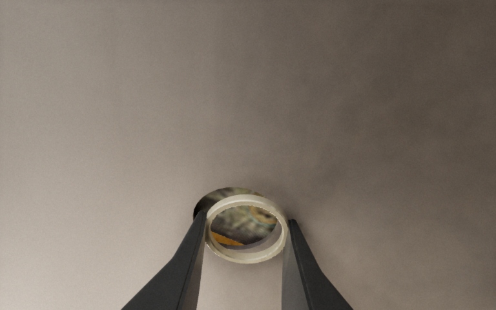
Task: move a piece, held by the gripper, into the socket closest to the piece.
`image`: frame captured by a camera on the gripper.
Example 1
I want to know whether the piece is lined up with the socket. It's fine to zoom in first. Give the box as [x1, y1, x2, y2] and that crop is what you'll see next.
[130, 120, 310, 300]
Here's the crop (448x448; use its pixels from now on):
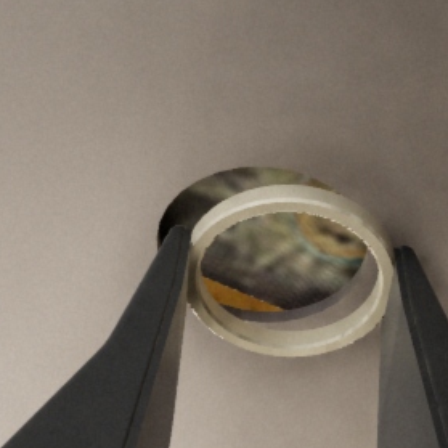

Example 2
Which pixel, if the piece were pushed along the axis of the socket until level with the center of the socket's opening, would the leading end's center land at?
(290, 258)

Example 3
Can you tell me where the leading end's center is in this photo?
(289, 267)

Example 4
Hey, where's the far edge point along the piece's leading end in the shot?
(284, 341)

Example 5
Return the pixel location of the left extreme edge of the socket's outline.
(155, 241)

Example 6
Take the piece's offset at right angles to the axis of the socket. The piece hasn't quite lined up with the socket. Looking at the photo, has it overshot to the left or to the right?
It has overshot to the right.

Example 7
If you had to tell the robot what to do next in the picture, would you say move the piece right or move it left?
I'd say move it left.

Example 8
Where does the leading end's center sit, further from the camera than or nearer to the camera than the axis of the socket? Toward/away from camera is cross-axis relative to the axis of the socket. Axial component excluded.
further

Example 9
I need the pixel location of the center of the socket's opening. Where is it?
(262, 248)

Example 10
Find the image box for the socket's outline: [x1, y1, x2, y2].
[157, 166, 369, 322]

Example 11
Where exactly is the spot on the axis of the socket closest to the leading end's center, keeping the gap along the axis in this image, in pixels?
(261, 257)

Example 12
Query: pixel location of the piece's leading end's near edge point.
(295, 183)

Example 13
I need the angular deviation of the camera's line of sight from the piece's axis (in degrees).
43°

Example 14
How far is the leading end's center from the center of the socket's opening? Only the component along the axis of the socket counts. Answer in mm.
2 mm

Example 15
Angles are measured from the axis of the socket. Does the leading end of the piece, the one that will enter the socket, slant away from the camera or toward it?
away

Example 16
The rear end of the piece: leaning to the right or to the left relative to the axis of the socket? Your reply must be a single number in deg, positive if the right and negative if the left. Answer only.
+1

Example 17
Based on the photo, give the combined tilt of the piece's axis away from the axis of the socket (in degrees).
2°
